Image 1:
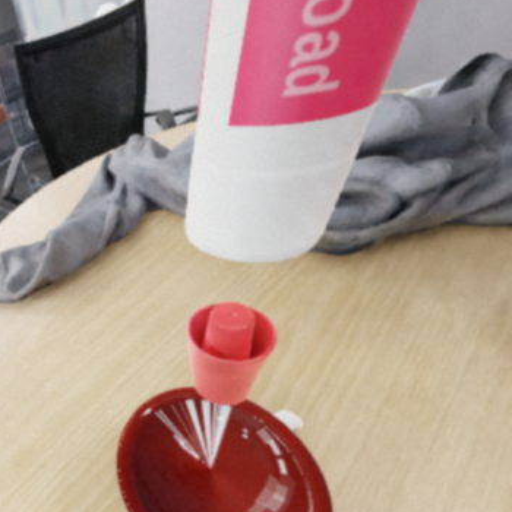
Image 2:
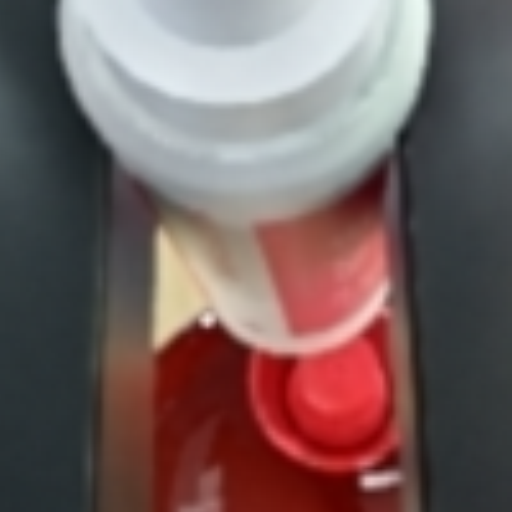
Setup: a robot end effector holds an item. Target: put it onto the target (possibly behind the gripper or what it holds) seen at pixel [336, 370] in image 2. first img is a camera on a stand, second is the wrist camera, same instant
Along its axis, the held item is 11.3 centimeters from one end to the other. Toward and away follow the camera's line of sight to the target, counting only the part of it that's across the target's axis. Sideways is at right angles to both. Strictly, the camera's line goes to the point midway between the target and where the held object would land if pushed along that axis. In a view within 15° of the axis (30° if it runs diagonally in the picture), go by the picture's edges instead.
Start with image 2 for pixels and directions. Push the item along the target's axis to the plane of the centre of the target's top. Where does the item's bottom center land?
[302, 314]

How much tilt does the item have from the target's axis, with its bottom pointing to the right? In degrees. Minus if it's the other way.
0

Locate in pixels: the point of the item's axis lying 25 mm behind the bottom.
[286, 216]

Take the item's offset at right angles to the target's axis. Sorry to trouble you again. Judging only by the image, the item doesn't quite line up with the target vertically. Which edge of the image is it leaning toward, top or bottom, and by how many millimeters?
Top, 6.0 mm

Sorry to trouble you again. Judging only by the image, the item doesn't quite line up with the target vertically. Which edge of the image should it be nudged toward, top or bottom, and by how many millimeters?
Bottom, 6.0 mm

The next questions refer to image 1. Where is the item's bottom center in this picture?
[246, 231]

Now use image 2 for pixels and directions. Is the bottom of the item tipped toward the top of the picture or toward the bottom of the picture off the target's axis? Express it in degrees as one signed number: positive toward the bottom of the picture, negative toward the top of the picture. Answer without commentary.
-6

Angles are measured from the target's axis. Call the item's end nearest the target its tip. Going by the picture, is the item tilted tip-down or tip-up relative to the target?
tip-up

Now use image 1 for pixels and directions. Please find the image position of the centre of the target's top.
[232, 314]

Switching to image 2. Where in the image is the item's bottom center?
[295, 255]

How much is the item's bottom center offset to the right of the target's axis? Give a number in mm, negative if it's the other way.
-3.5

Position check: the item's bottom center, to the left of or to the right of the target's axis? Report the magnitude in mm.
3.5 mm left

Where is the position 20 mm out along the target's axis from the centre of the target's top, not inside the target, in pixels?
[334, 334]

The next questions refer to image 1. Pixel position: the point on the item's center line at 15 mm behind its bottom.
[273, 125]

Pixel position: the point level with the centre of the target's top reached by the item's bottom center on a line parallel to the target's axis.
[227, 338]

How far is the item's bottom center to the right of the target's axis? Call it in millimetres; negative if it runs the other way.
-0.1

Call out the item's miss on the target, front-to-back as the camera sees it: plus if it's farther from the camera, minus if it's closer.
-7.0 mm
